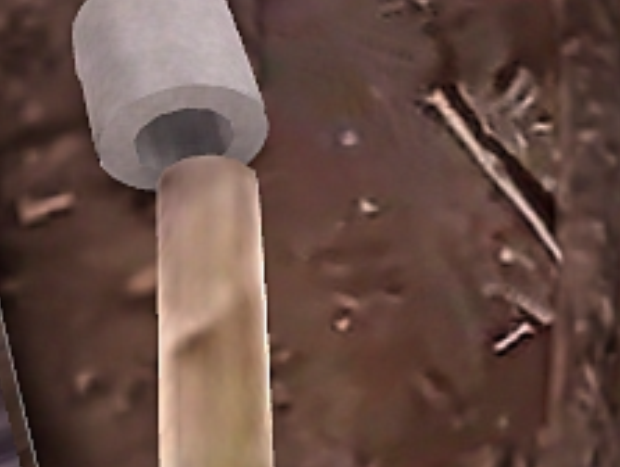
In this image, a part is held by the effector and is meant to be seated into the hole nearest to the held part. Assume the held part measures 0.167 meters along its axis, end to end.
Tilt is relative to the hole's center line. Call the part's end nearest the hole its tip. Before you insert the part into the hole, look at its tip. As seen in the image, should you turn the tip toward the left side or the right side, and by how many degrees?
The left side, 10 degrees

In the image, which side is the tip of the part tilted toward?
Right

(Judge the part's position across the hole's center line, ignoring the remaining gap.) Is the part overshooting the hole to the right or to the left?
right
